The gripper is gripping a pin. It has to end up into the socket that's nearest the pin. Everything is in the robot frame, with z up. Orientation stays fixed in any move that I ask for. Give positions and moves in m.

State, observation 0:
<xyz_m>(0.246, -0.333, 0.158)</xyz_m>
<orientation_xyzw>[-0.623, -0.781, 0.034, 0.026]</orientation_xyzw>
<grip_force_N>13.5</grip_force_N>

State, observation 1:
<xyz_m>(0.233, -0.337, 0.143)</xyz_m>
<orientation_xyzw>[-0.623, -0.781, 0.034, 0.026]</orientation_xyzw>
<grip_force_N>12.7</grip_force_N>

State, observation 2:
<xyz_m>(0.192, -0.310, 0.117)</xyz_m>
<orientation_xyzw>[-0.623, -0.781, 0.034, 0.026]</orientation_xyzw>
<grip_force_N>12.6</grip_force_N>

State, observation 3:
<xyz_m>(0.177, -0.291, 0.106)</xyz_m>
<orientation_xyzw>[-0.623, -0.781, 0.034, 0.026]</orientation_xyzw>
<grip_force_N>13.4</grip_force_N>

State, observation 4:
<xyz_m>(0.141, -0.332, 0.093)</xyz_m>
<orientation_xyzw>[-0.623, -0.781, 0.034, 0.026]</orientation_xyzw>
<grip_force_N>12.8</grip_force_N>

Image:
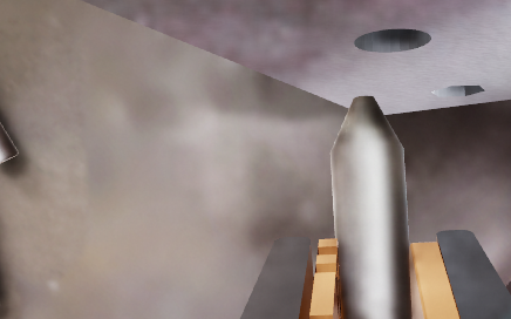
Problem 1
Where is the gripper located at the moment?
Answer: (0.141, -0.332, 0.093)
